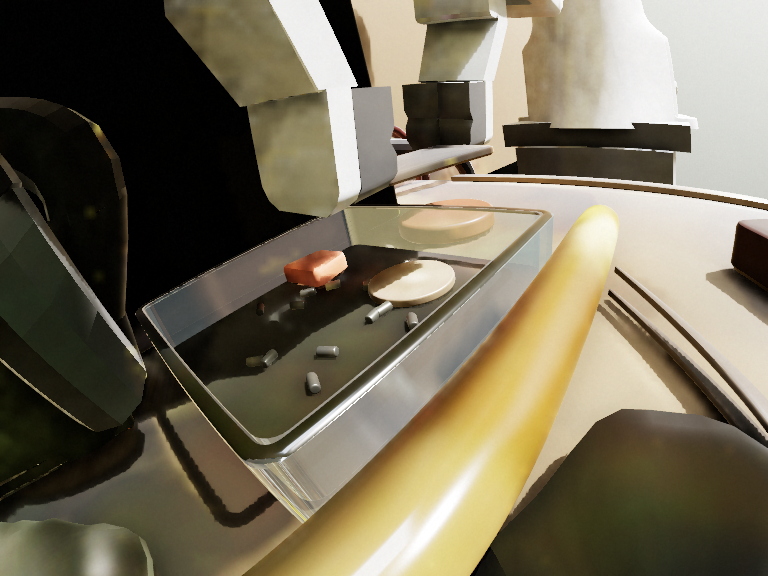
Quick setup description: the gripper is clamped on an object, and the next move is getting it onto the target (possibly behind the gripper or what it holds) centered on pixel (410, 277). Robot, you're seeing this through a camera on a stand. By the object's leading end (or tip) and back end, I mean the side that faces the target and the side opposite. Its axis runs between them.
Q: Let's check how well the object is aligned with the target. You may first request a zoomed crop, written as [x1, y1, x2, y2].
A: [320, 100, 560, 340]
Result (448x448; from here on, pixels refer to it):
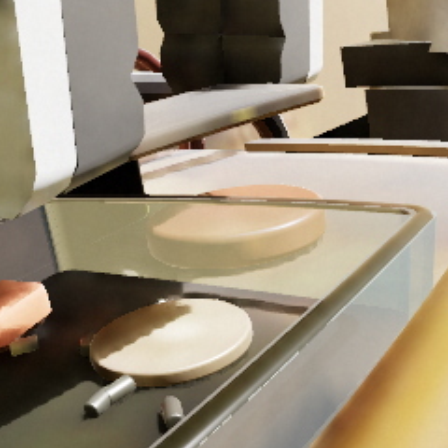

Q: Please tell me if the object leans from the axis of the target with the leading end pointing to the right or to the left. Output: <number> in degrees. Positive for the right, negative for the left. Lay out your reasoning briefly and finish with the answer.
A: Leading end at (189, 124)
10 mm back along its center line: (175, 34)
If it were straight, that would be at (171, 34)
The difference has a component of 3.9 px to the right
At about 9.44 px/mm, that's 3.9 / 9.44 = 0.4 mm
Its back end leans asin(0.4 / 10) = 2° that way, so its leading end points to the left
Final answer: -2

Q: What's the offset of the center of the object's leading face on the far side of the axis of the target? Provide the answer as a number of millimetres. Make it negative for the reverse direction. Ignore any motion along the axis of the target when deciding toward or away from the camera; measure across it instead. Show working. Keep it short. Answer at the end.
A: Leading end at (189, 124), target at (168, 331)
Gap along the axis ≈ 24.1 mm
Pushed straight on, it lands at (224, 322)
Its miss has a component of 0.8 px nearer to the camera
Scale that way ≈ 3.48 px/mm
Offset = 0.8 / 3.48 = 0.2 mm
Final answer: -0.2

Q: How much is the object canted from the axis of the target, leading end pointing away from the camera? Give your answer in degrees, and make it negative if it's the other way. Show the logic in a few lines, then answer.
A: If it were straight, the object would be seen about 82° from end-on
It's seen about 80° from end-on
Its back end leans 82 - 80 = 2° nearer to the camera, so its leading end points further from the camera
Final answer: 2
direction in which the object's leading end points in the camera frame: [0.17, 0.87, 0.47]
